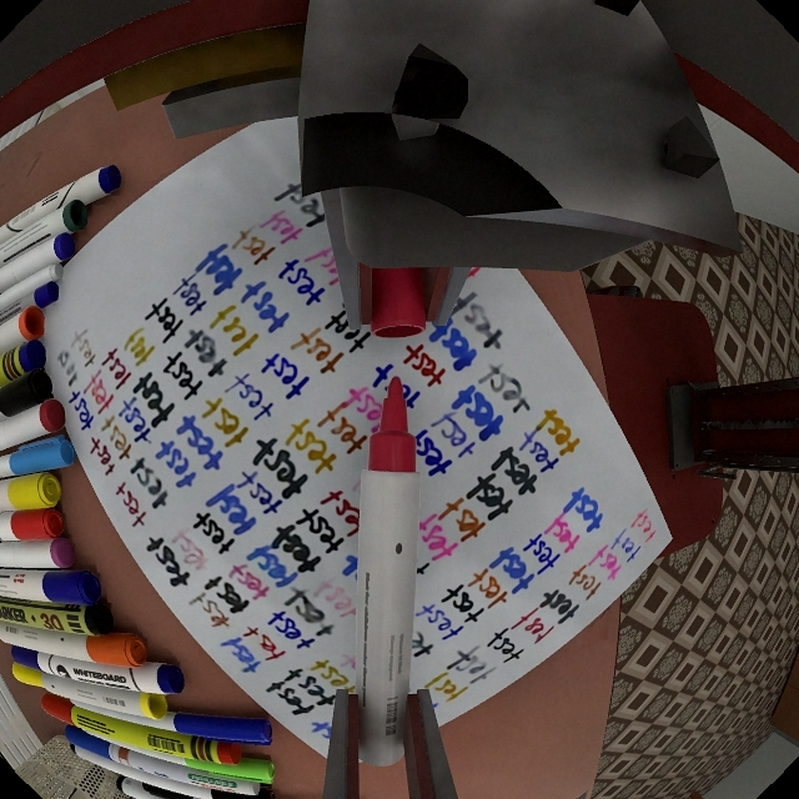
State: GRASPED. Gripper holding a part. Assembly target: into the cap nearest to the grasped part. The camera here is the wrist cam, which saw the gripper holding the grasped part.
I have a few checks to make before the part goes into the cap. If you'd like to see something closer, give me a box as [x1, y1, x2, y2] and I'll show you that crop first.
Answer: [300, 250, 510, 460]
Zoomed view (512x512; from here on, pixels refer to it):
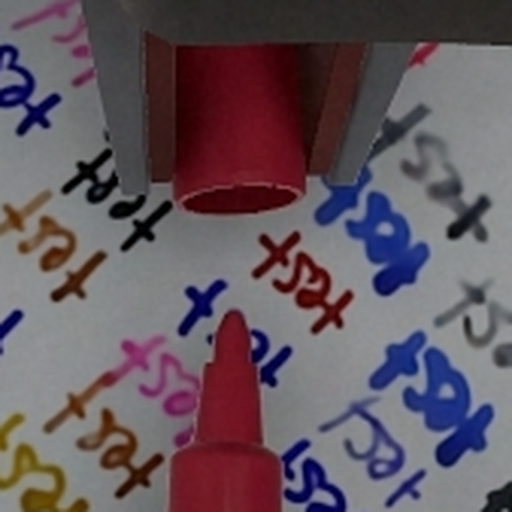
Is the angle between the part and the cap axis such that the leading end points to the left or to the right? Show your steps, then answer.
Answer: Leading end at [234, 308]
20 mm back along its center line: [226, 480]
If it were straight, that would be at [246, 480]
The difference has a component of 20.2 px to the left
At about 8.67 px/mm, that's 20.2 / 8.67 = 2.3 mm
Its rear end leans asin(2.3 / 20) = 7° that way, so its leading end points to the right
So: right
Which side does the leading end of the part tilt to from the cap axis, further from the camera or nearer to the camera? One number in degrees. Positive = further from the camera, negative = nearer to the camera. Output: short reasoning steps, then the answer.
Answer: If it were straight, the part would be seen about 83° from end-on
It's seen about 77° from end-on
Its rear end leans 83 - 77 = 6° nearer to the camera, so its leading end points further from the camera
So: 6
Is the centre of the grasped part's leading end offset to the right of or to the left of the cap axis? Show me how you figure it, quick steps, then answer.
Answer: Leading end at [234, 308], cap at [240, 201]
Gap along the axis ≈ 13.1 mm
Pushed straight in, it lands at [226, 199]
Its miss has a component of 13.5 px to the left
Scale that way ≈ 8.32 px/mm
Offset = 13.5 / 8.32 = 1.6 mm
So: left
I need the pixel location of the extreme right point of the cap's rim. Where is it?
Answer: [297, 197]
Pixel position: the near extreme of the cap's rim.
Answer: [239, 186]
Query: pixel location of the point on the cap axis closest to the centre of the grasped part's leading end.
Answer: [248, 308]
